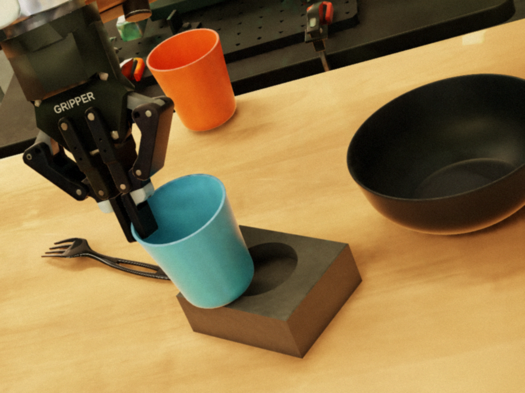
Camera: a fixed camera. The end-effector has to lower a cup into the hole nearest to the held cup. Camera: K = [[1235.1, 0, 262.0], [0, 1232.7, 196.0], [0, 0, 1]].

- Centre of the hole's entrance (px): (259, 268)
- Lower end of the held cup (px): (221, 283)
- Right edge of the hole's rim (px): (296, 252)
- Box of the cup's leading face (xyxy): [190, 258, 253, 309]
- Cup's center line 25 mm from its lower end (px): (209, 262)
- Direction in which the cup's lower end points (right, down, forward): [0.38, 0.72, 0.59]
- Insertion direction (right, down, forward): [0.32, 0.78, 0.54]
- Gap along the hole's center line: 3 mm
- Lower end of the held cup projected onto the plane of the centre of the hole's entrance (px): (223, 286)
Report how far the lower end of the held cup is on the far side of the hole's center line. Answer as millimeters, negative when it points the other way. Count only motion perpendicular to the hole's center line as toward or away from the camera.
-2
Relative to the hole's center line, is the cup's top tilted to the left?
Yes
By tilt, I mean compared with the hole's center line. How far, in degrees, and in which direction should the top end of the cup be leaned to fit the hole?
4° to the right
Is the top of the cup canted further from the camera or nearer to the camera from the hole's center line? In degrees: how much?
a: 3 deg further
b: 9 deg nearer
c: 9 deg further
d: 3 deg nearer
d
